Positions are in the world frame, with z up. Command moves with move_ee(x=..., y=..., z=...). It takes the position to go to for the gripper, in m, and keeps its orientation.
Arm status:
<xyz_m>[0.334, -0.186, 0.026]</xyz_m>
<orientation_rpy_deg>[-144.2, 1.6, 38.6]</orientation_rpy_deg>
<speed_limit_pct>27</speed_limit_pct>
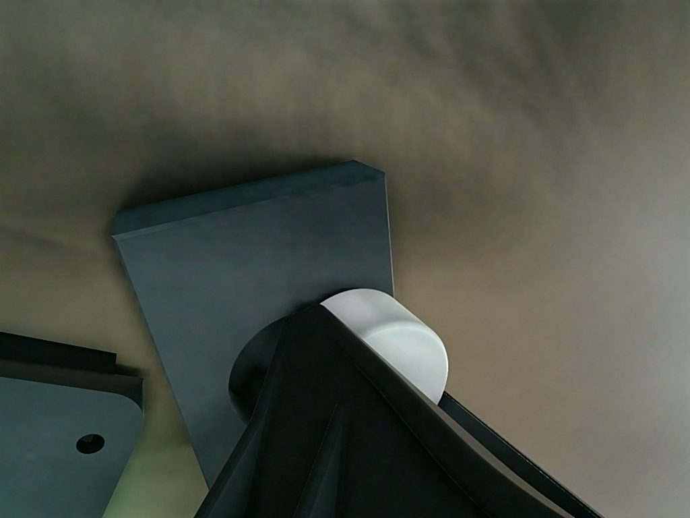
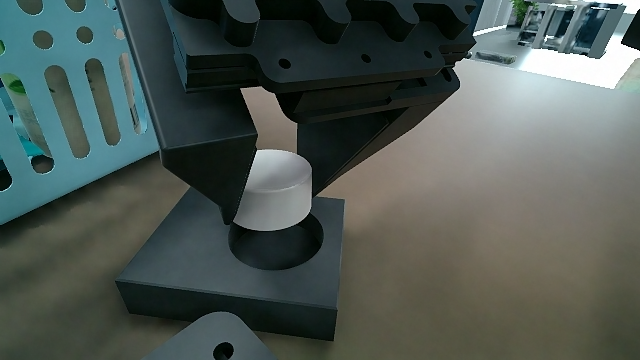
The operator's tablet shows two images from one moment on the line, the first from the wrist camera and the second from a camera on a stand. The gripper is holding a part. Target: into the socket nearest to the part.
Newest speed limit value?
27%
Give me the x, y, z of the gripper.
[0.334, -0.186, 0.026]
